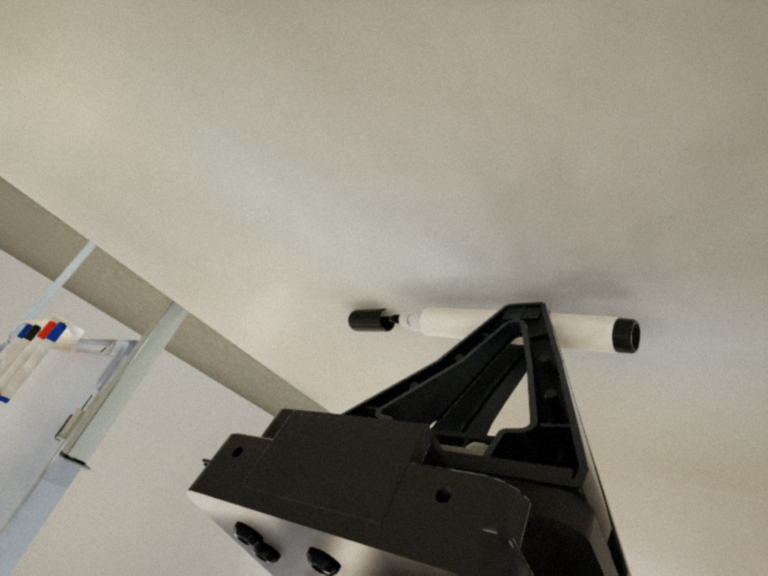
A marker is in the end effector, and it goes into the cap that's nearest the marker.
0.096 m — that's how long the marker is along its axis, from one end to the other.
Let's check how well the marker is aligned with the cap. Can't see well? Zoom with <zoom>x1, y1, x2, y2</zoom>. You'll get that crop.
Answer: <zoom>330, 220, 470, 360</zoom>
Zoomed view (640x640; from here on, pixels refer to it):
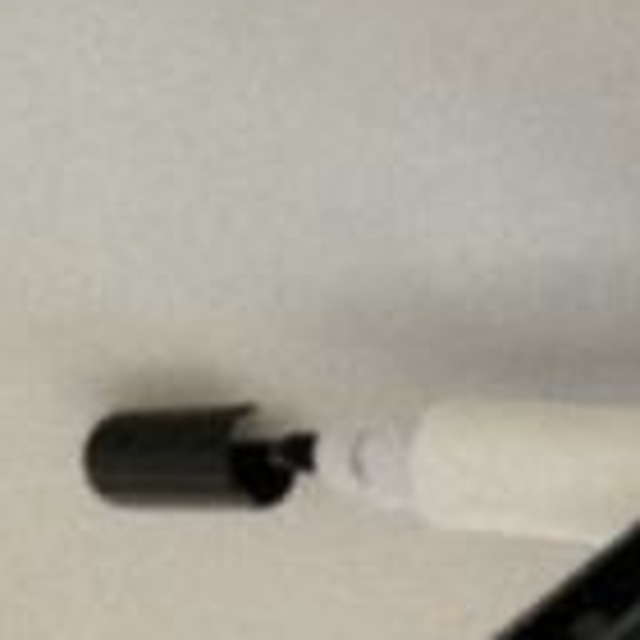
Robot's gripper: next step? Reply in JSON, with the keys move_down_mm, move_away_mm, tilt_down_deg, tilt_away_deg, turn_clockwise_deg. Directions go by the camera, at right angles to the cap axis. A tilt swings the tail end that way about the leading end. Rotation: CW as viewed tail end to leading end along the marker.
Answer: {"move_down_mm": 0.6, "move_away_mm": 8.3, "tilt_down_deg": -4, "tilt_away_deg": -3, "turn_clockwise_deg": 0}
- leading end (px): [273, 450]
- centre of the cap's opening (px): [263, 456]
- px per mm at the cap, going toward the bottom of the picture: 10.2
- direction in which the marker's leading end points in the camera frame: [-0.73, -0.01, 0.68]
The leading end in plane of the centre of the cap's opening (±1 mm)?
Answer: no
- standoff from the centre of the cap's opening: 0.010 m
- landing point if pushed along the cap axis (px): [202, 452]
